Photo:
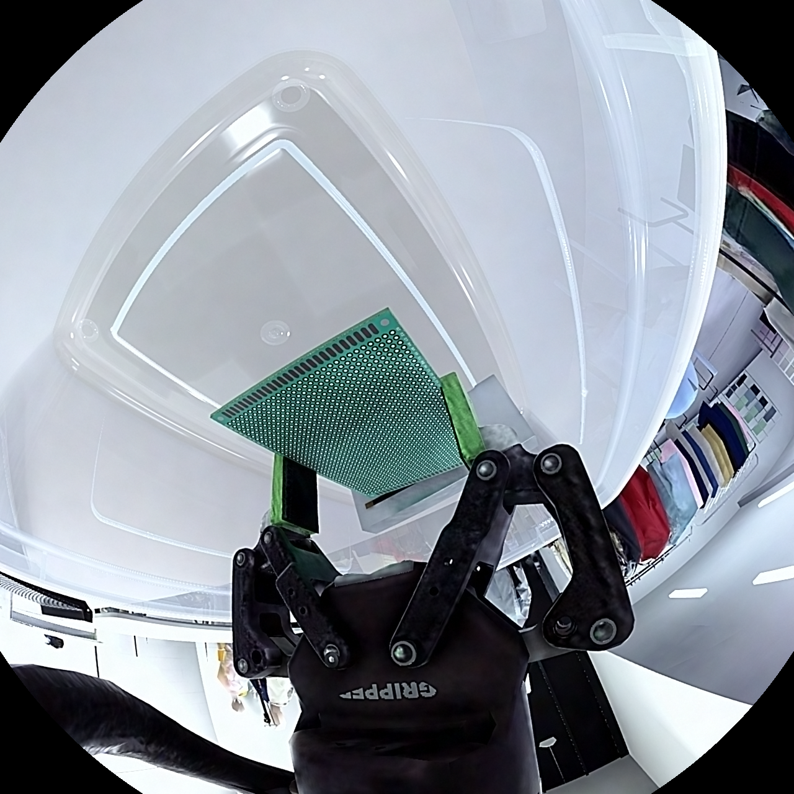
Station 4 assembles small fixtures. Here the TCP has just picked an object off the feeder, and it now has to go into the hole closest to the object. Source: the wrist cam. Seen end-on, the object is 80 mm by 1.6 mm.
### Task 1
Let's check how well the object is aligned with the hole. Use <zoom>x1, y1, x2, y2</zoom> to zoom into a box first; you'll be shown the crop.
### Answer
<zoom>200, 280, 560, 640</zoom>
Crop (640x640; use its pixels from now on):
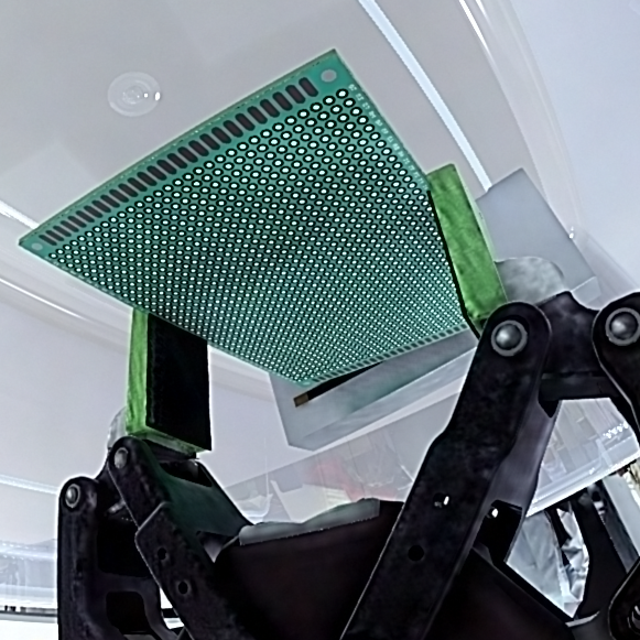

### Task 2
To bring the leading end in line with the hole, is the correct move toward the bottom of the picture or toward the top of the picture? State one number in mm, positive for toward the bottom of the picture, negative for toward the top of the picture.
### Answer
-5.3

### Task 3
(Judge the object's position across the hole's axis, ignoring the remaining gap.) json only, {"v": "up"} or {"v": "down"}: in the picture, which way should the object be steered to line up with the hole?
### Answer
{"v": "up"}

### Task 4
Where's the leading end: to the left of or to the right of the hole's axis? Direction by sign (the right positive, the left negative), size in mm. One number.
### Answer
5.7

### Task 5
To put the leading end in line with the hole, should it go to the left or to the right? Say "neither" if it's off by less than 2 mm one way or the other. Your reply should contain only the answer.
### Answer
left

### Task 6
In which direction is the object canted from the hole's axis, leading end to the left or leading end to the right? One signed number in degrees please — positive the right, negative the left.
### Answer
-0.8

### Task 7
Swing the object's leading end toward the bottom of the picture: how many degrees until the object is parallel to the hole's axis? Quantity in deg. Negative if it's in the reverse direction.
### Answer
-0.4

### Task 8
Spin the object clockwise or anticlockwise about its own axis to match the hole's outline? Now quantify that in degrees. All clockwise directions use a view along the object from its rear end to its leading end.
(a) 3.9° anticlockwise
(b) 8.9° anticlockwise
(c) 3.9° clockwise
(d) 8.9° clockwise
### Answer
b

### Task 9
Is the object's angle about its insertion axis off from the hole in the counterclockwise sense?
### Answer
No.
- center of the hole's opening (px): [399, 346]
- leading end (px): [403, 351]
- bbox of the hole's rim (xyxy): [306, 285, 501, 400]
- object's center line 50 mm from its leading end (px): [331, 300]
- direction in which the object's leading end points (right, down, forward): [0.46, 0.47, 0.75]
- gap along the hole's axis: 10.1 mm
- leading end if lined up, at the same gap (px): [388, 339]
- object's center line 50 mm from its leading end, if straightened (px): [329, 301]
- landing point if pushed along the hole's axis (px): [415, 358]
